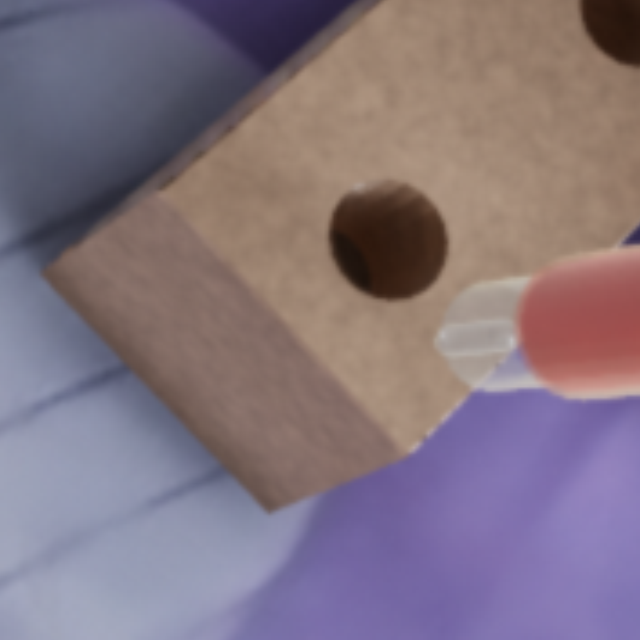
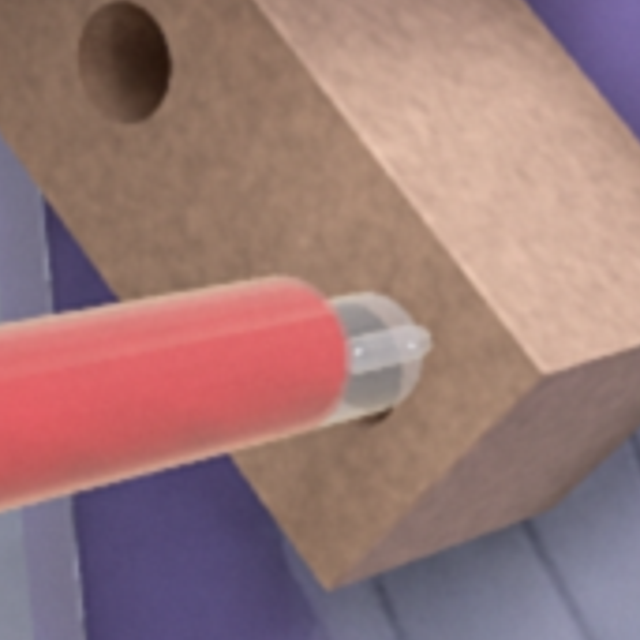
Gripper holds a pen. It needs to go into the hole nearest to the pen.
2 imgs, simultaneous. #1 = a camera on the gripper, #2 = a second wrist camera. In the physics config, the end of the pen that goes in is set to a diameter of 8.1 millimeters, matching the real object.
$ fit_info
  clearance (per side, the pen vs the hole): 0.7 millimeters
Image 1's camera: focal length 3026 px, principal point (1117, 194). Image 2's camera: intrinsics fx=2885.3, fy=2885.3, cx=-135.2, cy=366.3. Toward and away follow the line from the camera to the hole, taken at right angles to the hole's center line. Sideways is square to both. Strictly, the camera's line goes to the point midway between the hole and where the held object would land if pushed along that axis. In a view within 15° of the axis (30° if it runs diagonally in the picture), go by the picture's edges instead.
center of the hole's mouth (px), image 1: (389, 239)
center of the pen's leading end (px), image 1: (443, 342)
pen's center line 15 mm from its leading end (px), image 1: (539, 329)
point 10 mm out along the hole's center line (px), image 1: (440, 210)
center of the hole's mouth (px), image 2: (348, 365)
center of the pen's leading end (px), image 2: (422, 339)
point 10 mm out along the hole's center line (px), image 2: (261, 390)
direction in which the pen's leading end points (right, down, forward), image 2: [0.63, -0.12, 0.77]
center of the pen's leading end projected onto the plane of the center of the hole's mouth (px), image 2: (443, 333)
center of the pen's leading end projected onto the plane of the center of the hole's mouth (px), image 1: (430, 348)
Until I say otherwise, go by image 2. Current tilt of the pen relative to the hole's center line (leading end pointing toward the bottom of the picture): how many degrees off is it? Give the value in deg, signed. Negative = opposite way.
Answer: 1
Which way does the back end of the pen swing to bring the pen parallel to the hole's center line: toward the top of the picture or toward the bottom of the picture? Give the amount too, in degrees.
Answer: down, 1 degree
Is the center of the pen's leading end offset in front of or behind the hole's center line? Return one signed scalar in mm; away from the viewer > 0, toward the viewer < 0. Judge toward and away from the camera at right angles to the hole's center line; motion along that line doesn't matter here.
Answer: -8.9
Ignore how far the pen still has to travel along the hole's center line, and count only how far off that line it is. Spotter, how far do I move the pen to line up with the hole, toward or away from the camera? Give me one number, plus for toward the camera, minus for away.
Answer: -8.9 mm
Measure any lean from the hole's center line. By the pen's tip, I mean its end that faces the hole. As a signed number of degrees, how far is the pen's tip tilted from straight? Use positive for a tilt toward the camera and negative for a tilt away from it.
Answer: -8°
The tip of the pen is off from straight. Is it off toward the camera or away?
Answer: away
